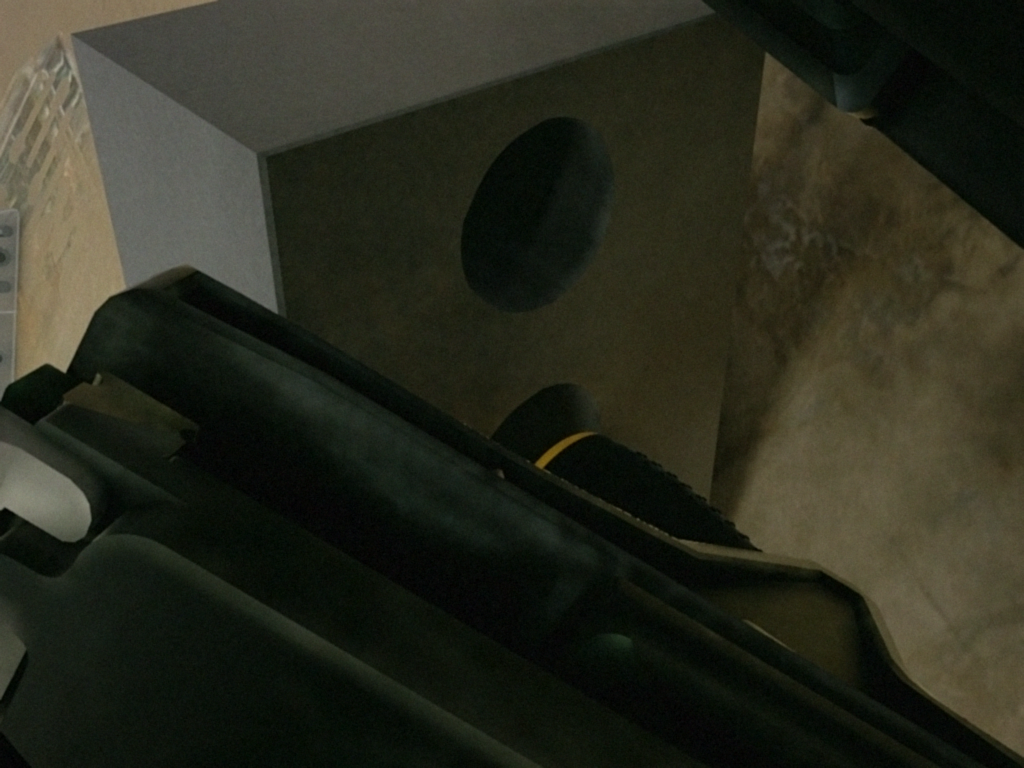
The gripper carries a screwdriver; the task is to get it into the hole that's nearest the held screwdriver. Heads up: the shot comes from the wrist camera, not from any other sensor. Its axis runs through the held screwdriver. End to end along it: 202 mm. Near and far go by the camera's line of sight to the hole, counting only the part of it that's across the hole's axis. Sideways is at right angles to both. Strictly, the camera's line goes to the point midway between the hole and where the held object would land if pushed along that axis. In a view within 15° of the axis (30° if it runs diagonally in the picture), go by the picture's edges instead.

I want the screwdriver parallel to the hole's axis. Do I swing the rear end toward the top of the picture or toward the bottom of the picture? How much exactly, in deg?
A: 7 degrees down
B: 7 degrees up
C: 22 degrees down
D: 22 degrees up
B
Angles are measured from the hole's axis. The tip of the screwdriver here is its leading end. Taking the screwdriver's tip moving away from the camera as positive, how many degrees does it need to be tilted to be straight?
10°
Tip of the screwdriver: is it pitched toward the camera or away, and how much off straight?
Toward, 10°
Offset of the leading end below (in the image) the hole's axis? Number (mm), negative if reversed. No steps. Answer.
0
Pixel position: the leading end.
[549, 468]
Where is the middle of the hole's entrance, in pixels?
[539, 463]
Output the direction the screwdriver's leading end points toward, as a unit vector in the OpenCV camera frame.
[-0.64, -0.60, 0.48]
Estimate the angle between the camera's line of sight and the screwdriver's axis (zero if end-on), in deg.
65 degrees
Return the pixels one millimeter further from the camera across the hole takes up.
3.3
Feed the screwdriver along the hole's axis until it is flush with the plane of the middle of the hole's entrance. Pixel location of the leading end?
[541, 462]
